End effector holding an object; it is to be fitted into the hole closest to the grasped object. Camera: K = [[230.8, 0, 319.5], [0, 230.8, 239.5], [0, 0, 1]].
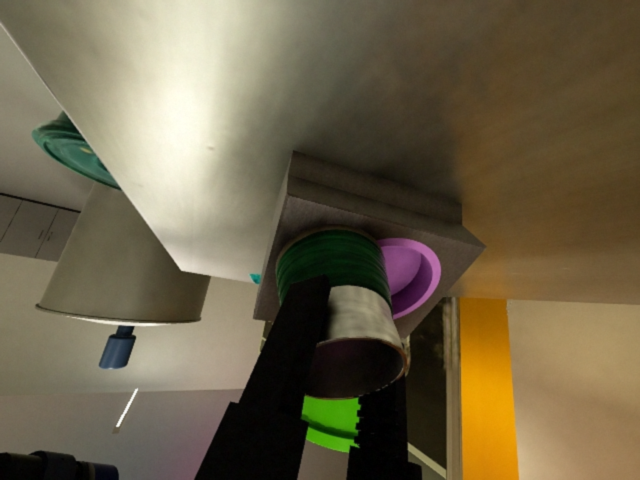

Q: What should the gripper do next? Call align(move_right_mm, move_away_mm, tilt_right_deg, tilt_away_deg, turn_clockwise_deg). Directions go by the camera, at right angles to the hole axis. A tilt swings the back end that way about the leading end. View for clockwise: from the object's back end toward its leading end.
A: align(24.5, 25.0, 1, 0, 0)
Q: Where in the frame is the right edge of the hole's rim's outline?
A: (432, 272)
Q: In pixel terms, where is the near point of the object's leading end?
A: (313, 226)
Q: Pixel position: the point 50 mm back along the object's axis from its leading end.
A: (344, 363)
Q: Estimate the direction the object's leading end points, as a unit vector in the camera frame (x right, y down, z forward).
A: [-0.07, -0.57, 0.82]
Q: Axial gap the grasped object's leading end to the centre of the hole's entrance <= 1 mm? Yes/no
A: yes
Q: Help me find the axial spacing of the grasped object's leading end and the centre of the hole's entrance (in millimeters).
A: 0.5 mm
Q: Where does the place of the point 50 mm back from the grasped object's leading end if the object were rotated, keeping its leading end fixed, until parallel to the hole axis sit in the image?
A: (347, 363)
